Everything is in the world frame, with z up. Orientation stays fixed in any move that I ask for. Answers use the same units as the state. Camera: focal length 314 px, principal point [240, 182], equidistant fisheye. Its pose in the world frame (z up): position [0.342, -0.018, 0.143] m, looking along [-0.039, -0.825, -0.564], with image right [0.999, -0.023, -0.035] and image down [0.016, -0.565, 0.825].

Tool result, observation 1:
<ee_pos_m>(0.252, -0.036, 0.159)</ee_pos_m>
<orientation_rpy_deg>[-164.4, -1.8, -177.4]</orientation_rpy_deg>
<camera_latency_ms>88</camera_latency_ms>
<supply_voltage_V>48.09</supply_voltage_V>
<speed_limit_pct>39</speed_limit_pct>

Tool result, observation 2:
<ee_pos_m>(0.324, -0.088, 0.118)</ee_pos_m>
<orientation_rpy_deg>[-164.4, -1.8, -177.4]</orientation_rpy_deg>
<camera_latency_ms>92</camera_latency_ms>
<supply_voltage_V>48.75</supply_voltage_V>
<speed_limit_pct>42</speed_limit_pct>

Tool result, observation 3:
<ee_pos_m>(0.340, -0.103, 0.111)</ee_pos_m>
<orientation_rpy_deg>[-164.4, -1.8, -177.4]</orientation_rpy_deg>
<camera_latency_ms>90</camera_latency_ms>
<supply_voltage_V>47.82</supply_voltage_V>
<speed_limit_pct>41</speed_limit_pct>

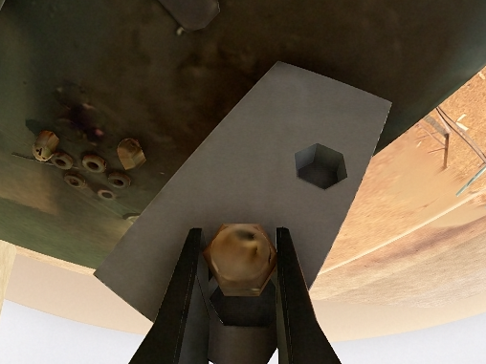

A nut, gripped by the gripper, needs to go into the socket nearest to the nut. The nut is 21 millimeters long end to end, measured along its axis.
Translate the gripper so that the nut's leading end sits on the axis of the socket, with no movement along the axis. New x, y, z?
(0.341, -0.103, 0.116)

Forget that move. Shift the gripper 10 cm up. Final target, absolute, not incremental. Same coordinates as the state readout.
(0.340, -0.103, 0.211)

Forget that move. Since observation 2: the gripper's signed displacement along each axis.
(0.016, -0.015, -0.007)

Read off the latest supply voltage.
47.82 V
